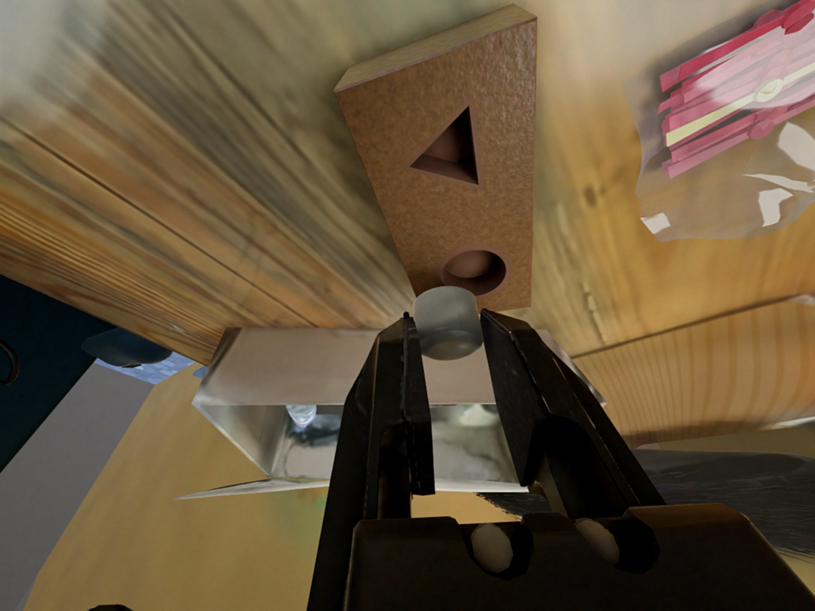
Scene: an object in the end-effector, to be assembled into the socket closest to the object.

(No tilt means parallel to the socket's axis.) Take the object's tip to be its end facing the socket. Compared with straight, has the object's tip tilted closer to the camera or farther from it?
Closer to the camera.
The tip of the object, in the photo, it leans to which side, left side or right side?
left
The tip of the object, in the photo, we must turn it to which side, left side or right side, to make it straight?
right
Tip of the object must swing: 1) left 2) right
2
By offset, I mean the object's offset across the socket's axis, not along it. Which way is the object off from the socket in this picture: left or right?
left
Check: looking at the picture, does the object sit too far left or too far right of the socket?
Too far left
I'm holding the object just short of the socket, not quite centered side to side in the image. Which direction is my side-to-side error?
Leftward.
